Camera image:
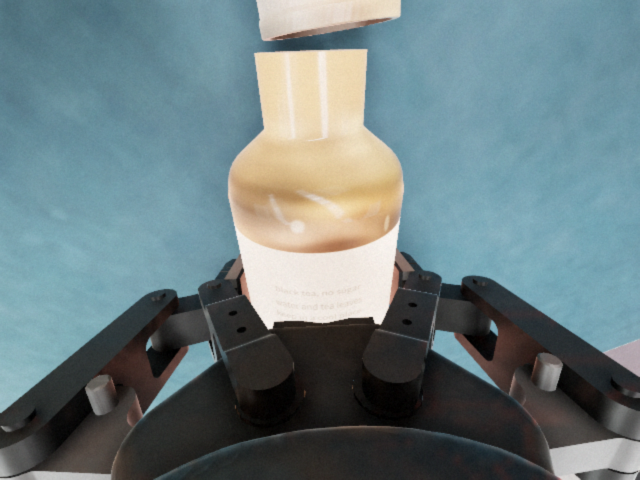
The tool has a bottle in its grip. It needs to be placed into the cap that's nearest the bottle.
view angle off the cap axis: 88 degrees
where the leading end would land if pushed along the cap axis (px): (308, 32)
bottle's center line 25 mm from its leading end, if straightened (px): (321, 135)
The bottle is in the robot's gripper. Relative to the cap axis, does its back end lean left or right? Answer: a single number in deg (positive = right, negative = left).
-6
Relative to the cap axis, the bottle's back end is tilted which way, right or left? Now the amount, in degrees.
6 degrees left
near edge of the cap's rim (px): (331, 25)
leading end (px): (310, 51)
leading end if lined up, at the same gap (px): (331, 47)
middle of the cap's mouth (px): (329, 29)
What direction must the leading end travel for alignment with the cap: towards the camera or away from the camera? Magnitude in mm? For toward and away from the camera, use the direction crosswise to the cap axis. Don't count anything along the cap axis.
Hard to tell from this view: probably between 9.0 mm towards and 12.0 mm away. I'd look again from closer, or from another side.
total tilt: 6 degrees
